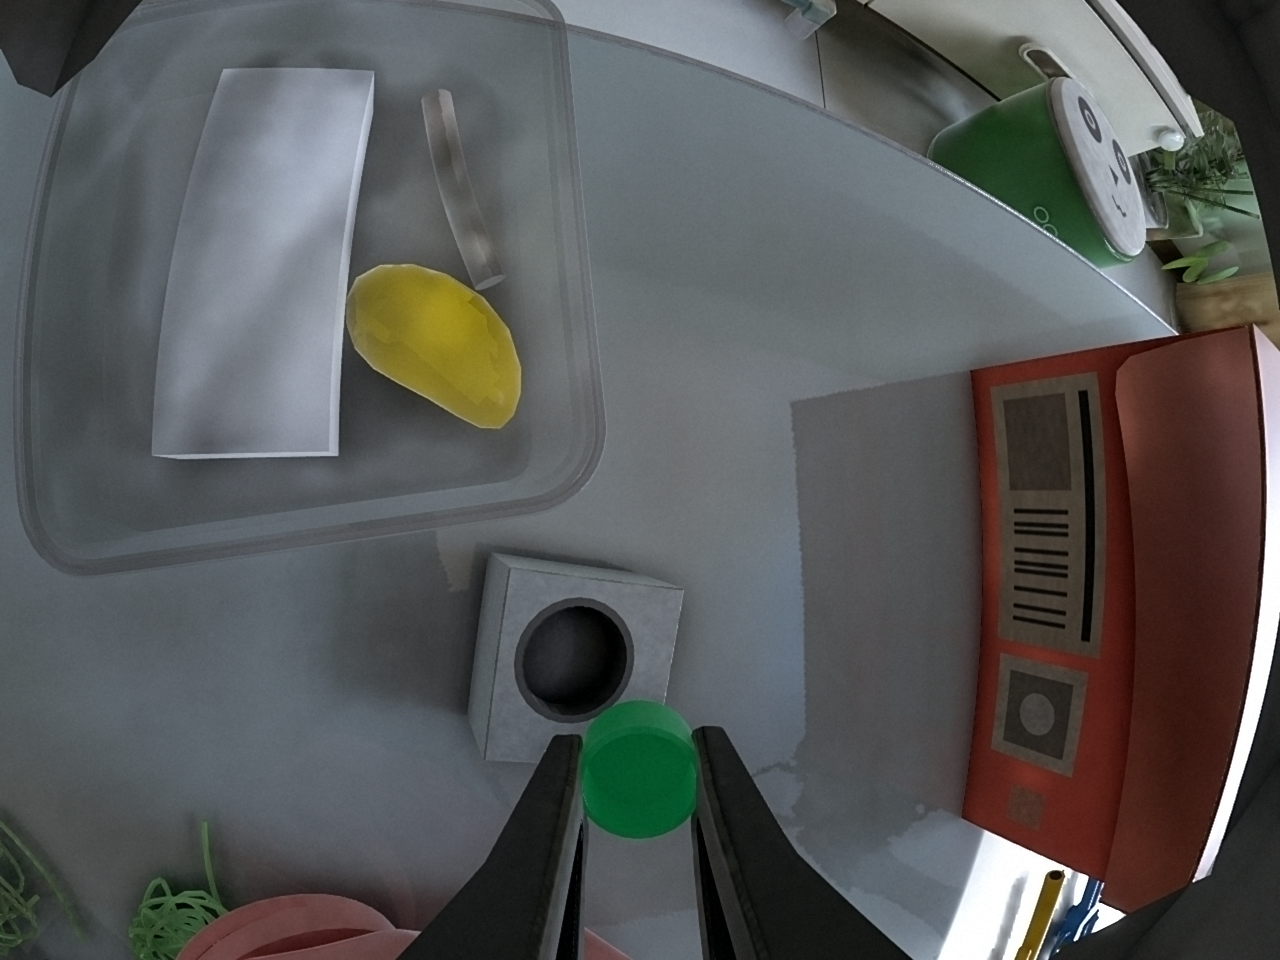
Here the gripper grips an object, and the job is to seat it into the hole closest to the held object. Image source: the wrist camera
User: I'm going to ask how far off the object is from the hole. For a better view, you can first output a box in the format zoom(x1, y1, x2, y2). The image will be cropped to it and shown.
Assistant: zoom(390, 530, 750, 890)
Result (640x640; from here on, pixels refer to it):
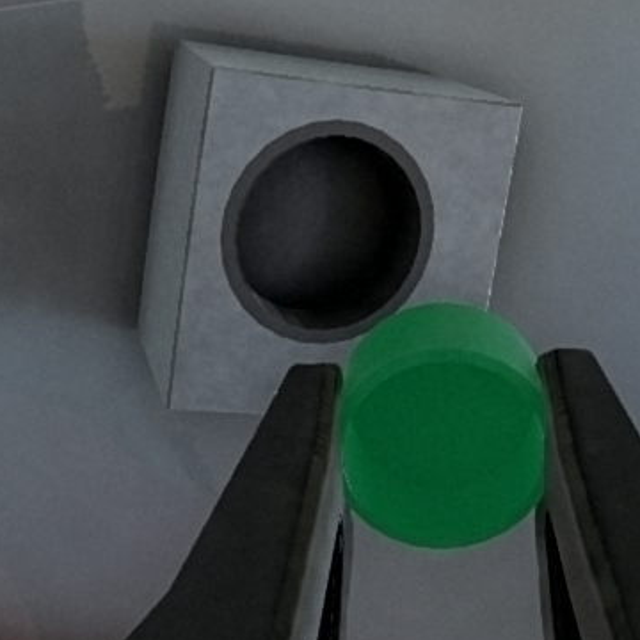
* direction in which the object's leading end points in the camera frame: [-0.02, 0.00, 1.00]
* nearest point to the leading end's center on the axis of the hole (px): [401, 300]
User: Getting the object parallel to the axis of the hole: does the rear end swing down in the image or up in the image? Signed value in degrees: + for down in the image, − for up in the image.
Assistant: -1
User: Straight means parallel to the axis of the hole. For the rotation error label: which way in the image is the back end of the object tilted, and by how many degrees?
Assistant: Left, 22°
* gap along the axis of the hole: 23 mm
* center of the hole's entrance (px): [330, 235]
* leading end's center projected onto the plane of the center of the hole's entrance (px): [366, 321]
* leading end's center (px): [441, 398]
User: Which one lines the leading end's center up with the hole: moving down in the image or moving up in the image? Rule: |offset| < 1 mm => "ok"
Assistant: up
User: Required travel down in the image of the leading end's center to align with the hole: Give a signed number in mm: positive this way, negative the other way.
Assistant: -12
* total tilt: 22 deg
